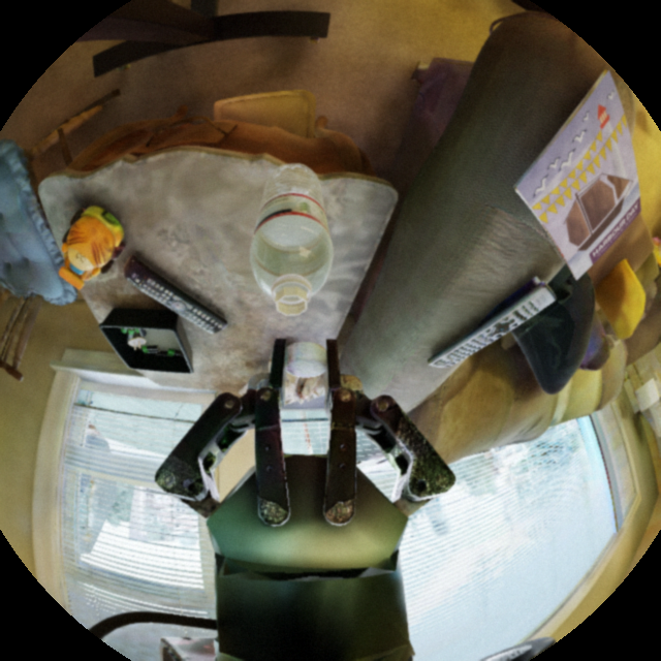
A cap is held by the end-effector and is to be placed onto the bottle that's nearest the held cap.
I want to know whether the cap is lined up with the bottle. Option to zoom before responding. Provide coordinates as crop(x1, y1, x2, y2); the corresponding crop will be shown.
crop(260, 270, 370, 380)
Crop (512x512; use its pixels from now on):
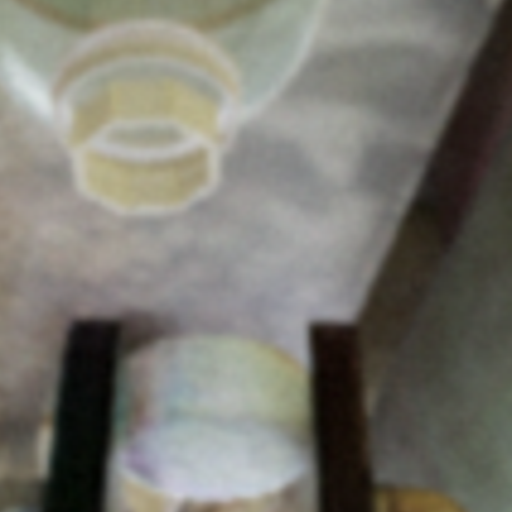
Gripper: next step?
Tilt the cap's rear end 4° to the right, pivoting on its leading end. Move the cap 0.0076 m to the left and 0.0103 m toward the viewer. Then push it straight on.
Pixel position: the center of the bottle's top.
(146, 168)
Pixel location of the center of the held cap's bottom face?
(211, 387)
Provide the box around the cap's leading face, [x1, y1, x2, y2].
[109, 334, 313, 433]
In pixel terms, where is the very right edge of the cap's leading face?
(313, 388)
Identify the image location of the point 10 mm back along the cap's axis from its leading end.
(210, 455)
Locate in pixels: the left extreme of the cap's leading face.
(108, 386)
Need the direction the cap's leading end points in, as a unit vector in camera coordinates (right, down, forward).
[-0.04, -0.83, 0.56]
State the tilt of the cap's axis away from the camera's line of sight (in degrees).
61
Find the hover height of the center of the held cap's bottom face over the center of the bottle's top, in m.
0.0294
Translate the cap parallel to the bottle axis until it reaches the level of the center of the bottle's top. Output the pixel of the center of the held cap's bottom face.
(201, 213)
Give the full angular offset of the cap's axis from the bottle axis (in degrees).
4
